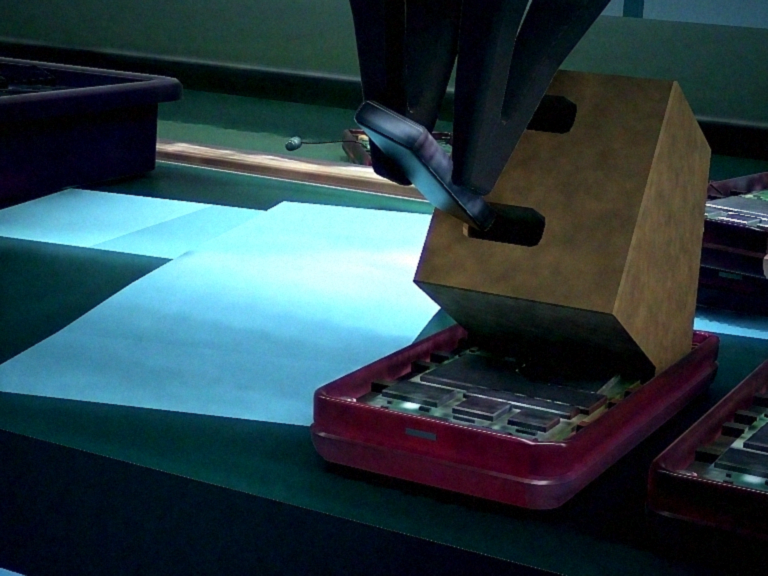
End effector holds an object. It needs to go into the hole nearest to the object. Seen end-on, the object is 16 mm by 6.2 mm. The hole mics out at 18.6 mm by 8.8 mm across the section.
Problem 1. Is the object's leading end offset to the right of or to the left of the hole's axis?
left
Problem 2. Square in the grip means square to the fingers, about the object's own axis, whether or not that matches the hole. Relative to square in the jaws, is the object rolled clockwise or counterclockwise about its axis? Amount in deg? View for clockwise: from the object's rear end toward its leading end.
clockwise, 19°
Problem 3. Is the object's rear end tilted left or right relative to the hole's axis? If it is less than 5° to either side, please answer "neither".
neither
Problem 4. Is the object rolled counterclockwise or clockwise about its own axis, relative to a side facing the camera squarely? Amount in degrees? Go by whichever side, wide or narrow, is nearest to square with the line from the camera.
counterclockwise, 18°
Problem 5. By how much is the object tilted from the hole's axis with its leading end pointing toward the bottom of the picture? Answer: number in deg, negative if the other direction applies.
-1
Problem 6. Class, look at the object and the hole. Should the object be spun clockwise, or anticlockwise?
anticlockwise
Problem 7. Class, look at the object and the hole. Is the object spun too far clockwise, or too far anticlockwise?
clockwise
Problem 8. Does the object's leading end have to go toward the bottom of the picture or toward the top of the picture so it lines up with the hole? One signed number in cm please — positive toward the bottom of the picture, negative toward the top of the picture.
+0.28
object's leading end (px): [464, 209]
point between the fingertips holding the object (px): [430, 186]
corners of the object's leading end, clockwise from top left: [443, 184], [500, 214], [487, 235], [429, 204]
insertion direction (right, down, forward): [0.38, 0.33, 0.86]
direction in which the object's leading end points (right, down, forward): [0.37, 0.32, 0.87]
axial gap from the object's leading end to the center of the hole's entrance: 0.41 cm
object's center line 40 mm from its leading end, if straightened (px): [395, 133]
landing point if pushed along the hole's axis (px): [471, 216]
